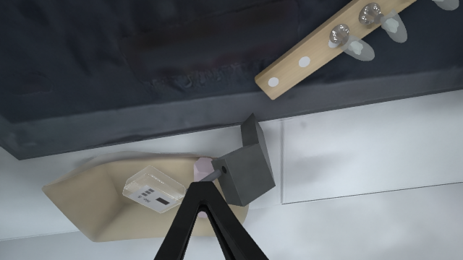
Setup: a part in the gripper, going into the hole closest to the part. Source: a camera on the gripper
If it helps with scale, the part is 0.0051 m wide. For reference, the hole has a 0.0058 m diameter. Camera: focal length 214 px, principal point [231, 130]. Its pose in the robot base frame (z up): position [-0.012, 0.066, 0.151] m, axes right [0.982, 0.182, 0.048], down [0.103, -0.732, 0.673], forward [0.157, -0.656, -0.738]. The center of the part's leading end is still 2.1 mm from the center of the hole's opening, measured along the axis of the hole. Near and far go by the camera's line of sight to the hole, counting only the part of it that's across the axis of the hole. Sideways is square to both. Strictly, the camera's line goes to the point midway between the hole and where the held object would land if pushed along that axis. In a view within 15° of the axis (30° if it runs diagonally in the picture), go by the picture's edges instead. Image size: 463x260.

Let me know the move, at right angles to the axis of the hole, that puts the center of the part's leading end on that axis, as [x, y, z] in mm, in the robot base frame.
[1.1, 3.8, 1.6]
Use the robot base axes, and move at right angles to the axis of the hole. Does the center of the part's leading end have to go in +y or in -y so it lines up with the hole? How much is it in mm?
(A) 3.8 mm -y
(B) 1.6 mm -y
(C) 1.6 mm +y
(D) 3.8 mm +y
D
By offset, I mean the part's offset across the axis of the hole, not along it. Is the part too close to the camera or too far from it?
Too far
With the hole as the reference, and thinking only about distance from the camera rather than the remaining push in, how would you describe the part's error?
Further from the camera than the target
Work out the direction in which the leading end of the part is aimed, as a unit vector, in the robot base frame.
[0.76, 0.04, -0.65]
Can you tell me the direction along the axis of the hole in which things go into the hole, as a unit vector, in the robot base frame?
[0.82, 0.00, -0.57]
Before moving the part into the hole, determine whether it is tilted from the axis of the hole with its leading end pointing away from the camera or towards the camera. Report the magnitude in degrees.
Hard to tell from this view: somewhere between 21° towards and 12° away. A closer look or another angle would help.
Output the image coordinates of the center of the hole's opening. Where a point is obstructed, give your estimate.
[224, 169]
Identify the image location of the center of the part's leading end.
[219, 172]
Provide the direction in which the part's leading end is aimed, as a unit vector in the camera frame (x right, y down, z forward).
[0.72, -0.39, 0.57]
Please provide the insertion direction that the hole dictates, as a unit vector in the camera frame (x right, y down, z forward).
[0.78, -0.30, 0.55]
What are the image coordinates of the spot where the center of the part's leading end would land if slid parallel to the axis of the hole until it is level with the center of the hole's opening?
[221, 171]
